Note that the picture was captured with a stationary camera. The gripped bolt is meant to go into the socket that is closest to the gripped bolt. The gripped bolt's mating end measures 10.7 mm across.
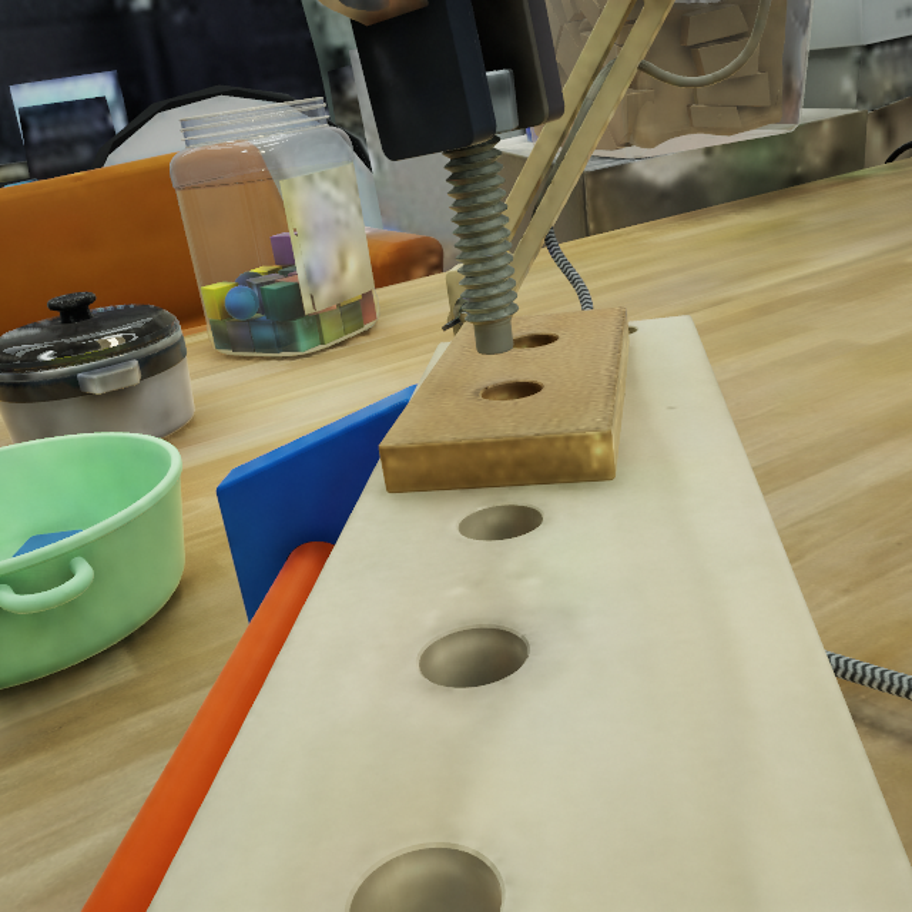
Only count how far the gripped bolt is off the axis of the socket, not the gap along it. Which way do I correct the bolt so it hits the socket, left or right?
right
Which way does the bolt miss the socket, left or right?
left
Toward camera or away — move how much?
2.2 mm toward the camera.
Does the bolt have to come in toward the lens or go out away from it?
in
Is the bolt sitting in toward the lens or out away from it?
out
